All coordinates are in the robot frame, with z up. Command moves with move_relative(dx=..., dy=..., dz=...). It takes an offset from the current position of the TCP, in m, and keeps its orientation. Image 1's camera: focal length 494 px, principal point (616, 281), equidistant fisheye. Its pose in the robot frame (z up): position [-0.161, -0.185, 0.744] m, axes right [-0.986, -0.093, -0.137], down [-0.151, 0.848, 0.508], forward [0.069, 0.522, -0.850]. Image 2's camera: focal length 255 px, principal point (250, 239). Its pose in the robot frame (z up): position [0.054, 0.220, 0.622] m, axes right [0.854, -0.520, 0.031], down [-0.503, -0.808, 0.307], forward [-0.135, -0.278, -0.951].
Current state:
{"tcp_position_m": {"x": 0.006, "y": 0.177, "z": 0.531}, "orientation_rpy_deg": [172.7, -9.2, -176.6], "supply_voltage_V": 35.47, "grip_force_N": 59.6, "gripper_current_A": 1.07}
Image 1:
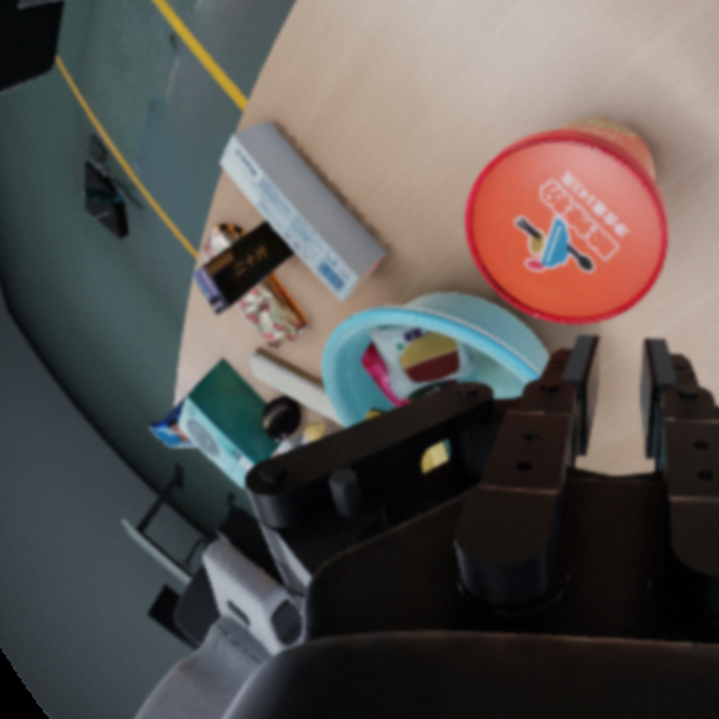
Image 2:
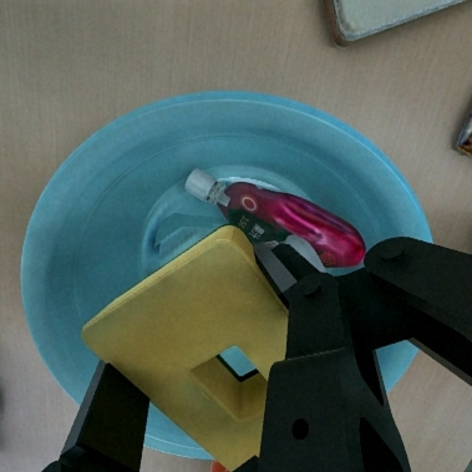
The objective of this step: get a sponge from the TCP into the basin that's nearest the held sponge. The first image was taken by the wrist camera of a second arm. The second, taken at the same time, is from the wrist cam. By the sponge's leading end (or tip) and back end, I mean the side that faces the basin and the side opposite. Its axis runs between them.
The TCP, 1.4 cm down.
move_relative(dx=0.000, dy=0.000, dz=-0.014)
